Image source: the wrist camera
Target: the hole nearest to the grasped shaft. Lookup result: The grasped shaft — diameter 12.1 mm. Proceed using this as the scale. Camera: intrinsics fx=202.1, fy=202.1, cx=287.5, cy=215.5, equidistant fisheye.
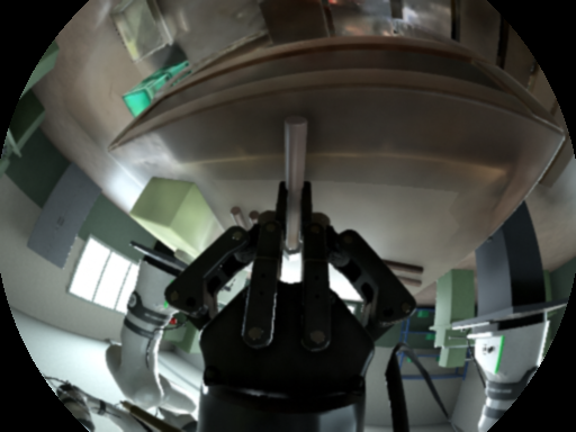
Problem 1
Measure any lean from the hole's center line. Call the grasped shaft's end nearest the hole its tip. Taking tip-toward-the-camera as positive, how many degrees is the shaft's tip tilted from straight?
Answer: 10 degrees

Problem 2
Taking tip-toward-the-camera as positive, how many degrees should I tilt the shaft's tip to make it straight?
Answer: -10 degrees

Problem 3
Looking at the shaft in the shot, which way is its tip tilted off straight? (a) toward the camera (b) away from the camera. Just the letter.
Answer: a

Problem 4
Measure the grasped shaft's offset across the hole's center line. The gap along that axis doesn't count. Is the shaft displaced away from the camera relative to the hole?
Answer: No

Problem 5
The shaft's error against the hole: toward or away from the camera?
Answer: Toward
